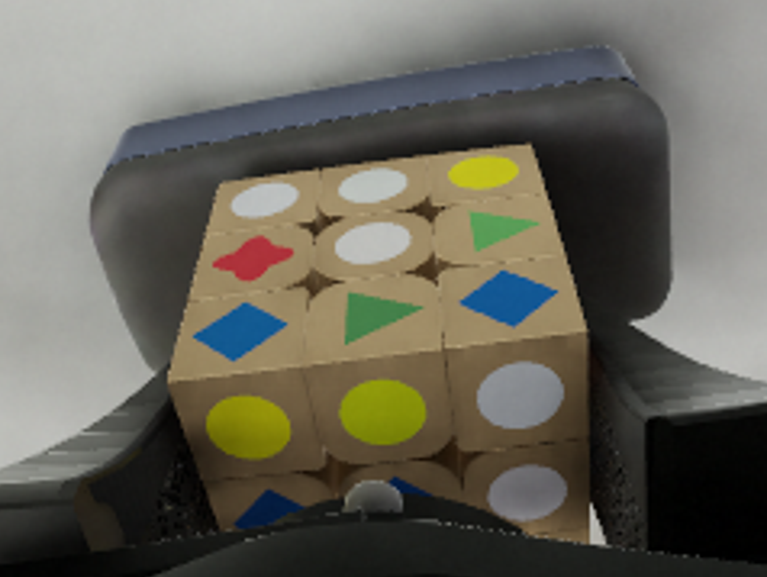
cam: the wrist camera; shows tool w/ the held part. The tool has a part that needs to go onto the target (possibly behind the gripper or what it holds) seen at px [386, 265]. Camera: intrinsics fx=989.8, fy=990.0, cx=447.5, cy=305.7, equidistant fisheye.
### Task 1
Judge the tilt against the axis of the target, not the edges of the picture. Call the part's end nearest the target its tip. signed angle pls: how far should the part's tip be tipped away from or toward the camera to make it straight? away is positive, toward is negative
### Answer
-5°

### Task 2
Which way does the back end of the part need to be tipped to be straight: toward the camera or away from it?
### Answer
The back end needs to be tipped away from the camera.

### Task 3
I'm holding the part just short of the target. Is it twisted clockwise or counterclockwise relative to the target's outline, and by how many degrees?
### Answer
Clockwise, 3 degrees.

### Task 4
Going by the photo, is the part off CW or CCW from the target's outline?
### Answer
It's off 3° CW.

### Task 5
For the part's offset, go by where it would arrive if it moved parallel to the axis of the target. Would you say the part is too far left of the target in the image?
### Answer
No

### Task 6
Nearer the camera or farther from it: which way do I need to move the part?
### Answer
Nearer the camera.

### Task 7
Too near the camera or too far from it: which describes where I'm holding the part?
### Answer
Too far from it.
